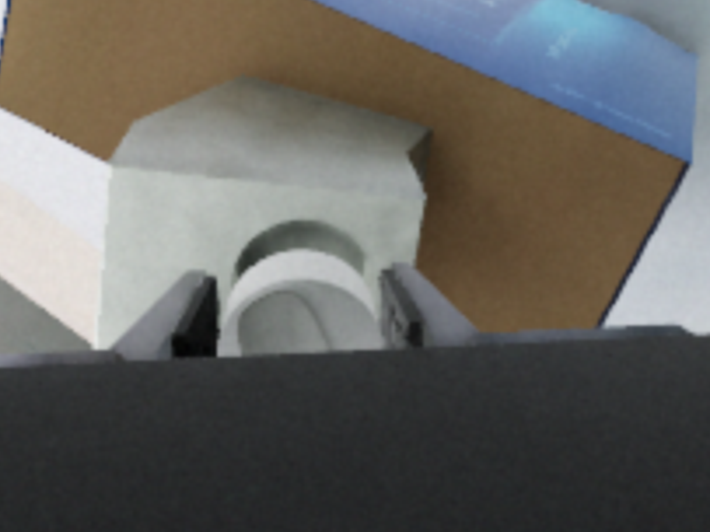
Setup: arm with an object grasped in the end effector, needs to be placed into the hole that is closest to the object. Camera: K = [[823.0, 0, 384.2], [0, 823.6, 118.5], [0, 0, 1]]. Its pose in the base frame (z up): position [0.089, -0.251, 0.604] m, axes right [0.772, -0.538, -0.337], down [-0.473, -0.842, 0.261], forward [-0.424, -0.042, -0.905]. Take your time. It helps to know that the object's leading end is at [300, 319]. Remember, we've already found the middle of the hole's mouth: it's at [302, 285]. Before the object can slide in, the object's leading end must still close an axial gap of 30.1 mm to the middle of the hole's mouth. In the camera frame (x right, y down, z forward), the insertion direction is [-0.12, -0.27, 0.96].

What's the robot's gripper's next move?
Swing the object's tail end 2° away from the camera, pivoting on its leading end. Move the object 7.2 mm away from the camera. Then slide it straight in.
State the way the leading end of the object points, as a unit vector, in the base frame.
[-0.38, 0.21, -0.90]
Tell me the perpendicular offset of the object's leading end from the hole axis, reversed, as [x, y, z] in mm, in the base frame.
[-3.6, -6.3, -0.2]
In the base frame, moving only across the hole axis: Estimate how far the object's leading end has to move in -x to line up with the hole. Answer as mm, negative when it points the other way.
+3.6
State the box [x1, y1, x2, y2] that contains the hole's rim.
[231, 219, 371, 347]
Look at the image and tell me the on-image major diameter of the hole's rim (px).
141 px
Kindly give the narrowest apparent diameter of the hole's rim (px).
127 px
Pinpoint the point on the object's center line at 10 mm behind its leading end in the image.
[300, 343]
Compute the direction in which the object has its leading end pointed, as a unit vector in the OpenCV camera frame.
[-0.10, -0.23, 0.97]
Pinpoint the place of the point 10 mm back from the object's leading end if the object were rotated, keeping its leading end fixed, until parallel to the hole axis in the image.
[301, 344]
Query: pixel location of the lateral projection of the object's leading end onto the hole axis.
[304, 349]
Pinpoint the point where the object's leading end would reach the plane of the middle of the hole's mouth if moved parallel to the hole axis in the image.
[298, 258]
